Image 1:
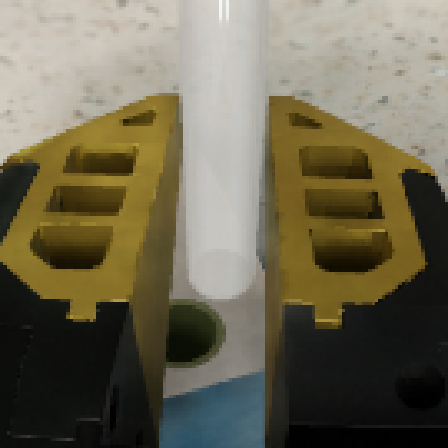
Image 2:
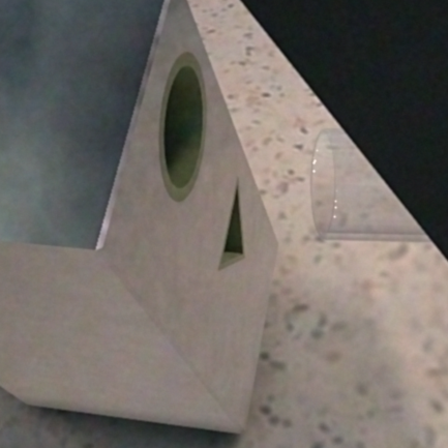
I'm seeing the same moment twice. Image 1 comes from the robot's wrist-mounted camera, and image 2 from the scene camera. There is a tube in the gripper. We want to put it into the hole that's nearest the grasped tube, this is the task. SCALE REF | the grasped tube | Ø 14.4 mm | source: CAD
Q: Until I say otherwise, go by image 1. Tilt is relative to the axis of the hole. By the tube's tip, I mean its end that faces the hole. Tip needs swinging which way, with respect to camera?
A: Toward the camera.

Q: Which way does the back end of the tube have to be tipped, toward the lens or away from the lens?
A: Away from the lens

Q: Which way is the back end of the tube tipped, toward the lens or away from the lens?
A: Toward the lens

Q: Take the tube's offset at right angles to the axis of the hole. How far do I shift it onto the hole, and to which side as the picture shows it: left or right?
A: 9 mm to the left

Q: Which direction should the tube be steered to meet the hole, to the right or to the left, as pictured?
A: It should be steered to the left.
